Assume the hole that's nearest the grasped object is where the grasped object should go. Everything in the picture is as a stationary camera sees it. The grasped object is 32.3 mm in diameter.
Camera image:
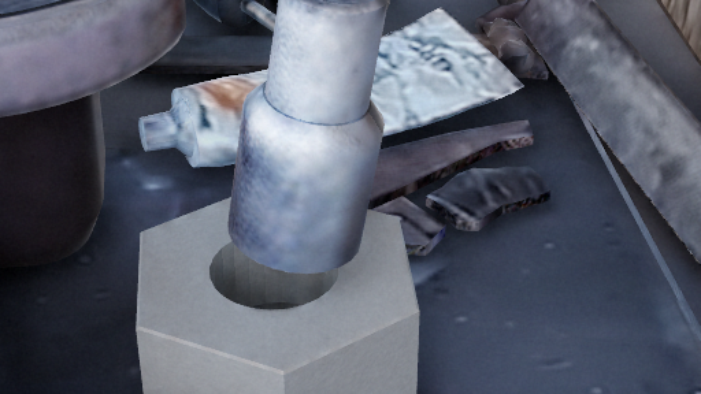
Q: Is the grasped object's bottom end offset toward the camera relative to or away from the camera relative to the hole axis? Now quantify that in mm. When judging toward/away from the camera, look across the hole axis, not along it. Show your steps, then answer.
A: Leading end at (294, 235), hole at (274, 268)
Gap along the axis ≈ 17.8 mm
Pushed straight in, it lands at (295, 292)
Its miss has a component of 25.0 px toward the camera
Scale that way ≈ 2.45 px/mm
Offset = 25.0 / 2.45 = 10.2 mm
=> toward, 10.2 mm
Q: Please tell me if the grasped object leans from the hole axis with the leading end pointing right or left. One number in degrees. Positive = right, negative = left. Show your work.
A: Leading end at (294, 235)
50 mm back along its center line: (324, 52)
If it were straight, that would be at (288, 52)
The difference has a component of 35.5 px right
At about 4.52 px/mm, that's 35.5 / 4.52 = 7.9 mm
Its upper end leans asin(7.9 / 50) = 9° that way, so its leading end points left
=> -9
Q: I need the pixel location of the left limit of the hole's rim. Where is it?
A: (209, 270)
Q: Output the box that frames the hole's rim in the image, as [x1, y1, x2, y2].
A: [209, 230, 339, 309]
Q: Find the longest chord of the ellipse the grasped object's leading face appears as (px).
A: 135 px
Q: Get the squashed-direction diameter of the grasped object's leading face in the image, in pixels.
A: 76 px
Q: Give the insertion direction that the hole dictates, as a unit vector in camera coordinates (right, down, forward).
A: [0.00, 0.82, 0.57]
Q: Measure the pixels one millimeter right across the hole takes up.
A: 3.9
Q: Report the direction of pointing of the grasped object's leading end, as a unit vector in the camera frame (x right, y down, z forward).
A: [-0.16, 0.83, 0.54]
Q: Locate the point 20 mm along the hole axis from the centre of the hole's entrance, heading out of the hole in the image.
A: (272, 204)
